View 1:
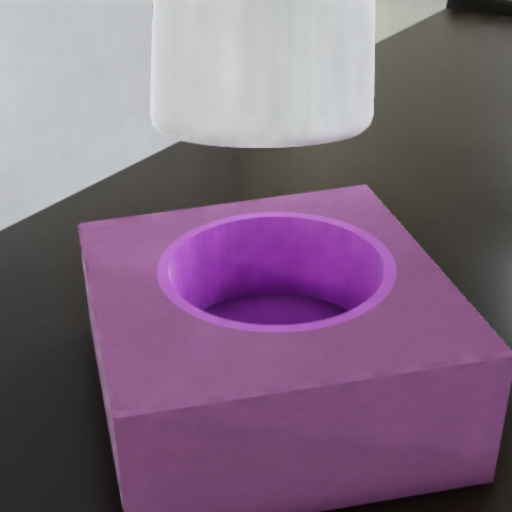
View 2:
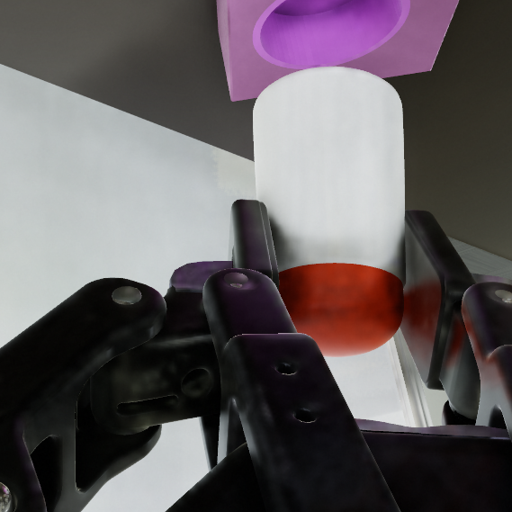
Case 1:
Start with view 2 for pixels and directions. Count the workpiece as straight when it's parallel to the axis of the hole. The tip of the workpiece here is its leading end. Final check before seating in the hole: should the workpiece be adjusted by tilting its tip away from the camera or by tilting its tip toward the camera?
It should be adjusted by tilting its tip 6.7° toward the camera.
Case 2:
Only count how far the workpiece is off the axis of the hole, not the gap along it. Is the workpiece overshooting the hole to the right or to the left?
left
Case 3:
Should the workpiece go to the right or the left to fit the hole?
It should go to the right.
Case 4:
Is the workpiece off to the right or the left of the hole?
It's off to the left.
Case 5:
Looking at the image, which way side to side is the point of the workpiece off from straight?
Right
